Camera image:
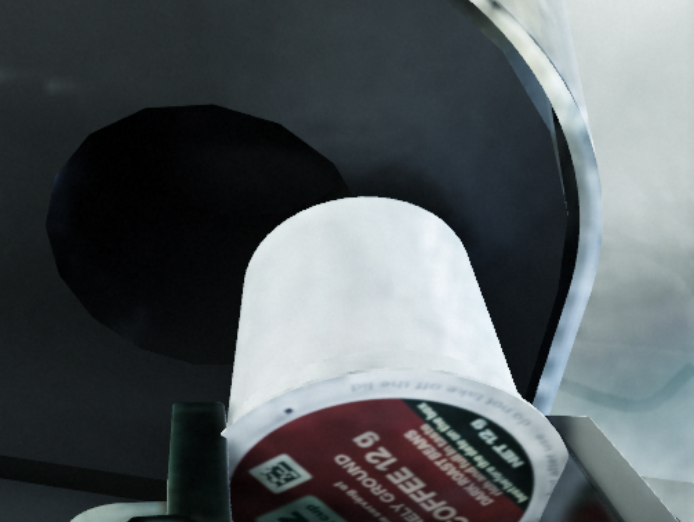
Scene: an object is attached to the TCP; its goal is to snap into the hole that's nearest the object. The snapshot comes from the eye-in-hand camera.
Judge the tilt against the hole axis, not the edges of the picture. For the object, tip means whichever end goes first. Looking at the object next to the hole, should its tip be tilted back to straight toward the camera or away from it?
Its tip should be tilted back away from the camera.
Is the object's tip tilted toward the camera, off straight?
Yes.
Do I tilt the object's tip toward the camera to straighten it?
No.
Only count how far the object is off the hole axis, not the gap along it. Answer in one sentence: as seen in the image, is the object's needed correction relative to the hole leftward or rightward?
Its needed correction is leftward.
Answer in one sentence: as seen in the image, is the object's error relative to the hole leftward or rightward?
Its error is rightward.
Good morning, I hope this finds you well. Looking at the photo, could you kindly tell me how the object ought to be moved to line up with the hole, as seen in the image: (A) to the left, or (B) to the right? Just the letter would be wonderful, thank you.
A
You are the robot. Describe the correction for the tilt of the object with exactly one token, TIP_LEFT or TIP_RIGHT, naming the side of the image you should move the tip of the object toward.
TIP_RIGHT
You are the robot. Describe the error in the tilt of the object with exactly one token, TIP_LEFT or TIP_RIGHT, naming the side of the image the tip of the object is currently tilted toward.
TIP_LEFT
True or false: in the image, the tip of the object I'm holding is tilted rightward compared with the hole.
False
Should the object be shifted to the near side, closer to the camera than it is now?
No
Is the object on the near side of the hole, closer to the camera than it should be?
Yes
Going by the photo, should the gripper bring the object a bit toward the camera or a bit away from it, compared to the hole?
A bit away from the camera, 2.8 mm.
